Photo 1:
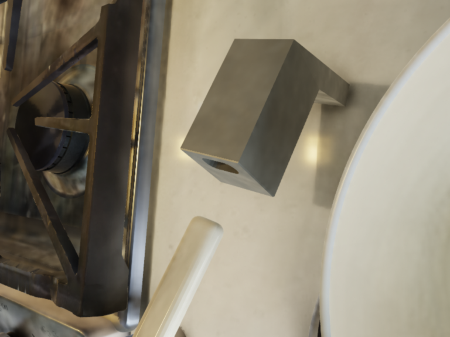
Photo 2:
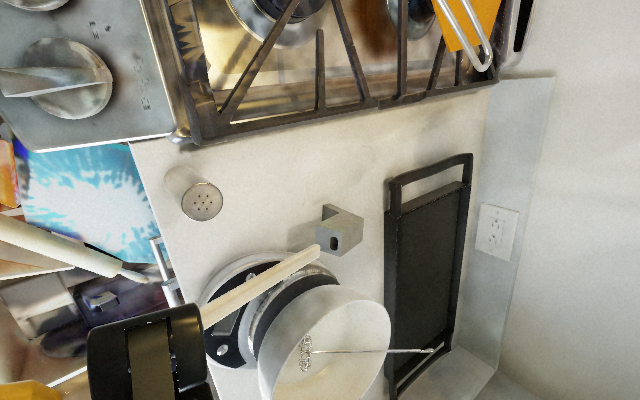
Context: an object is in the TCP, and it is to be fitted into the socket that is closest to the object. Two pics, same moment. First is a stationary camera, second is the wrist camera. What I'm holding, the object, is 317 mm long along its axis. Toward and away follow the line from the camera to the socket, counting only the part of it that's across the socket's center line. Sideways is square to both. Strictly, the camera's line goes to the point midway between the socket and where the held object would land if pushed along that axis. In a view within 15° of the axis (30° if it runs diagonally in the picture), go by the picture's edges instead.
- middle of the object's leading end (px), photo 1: (210, 220)
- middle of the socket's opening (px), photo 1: (220, 166)
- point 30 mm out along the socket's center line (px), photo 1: (188, 234)
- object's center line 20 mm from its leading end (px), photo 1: (188, 266)
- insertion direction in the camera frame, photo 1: [0.41, -0.88, 0.23]
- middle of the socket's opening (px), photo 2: (334, 243)
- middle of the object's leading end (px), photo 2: (318, 249)
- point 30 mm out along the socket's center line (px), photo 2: (318, 253)
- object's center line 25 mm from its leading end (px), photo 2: (303, 257)
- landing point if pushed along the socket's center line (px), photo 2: (328, 243)
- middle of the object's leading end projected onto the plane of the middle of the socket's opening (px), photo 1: (231, 174)
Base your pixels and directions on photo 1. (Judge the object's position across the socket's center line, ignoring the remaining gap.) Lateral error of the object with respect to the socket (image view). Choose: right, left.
Right
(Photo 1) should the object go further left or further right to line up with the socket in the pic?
further left
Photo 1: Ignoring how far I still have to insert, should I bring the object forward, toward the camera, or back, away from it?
I should bring it forward.
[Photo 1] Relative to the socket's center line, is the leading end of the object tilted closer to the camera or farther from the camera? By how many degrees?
1.5° closer
